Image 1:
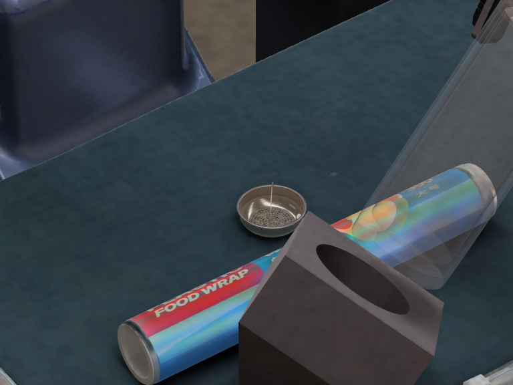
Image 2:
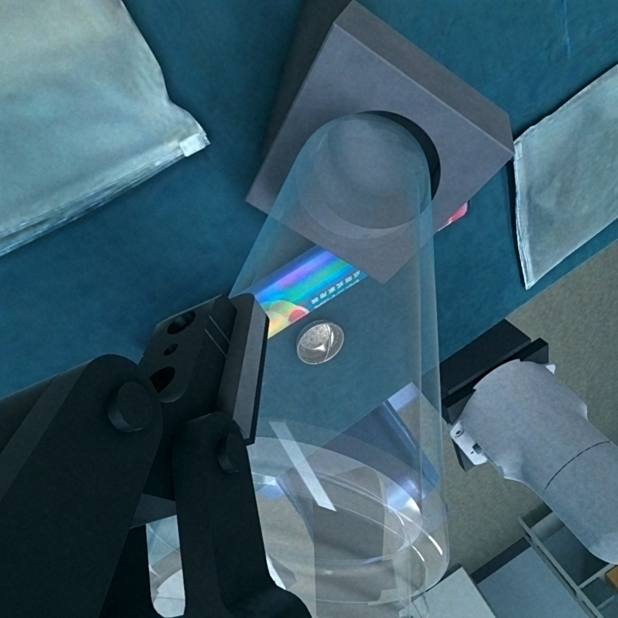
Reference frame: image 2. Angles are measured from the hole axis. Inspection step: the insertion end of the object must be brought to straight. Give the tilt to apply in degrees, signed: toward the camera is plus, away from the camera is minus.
4°
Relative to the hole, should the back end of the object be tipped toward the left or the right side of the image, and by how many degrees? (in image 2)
Toward the left side, 3 degrees
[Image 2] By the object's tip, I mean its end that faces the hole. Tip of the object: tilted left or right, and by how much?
Left by 3°
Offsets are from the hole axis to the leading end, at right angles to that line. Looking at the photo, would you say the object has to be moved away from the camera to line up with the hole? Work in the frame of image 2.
Yes
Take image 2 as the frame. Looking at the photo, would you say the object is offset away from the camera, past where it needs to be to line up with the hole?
No
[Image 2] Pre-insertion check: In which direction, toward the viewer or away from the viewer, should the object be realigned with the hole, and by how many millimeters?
Away from the viewer, 8.4 mm
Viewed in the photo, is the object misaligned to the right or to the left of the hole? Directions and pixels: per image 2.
Left
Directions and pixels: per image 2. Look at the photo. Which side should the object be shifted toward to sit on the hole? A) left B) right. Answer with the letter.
B
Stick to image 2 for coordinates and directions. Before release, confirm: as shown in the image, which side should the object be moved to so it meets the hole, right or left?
Right
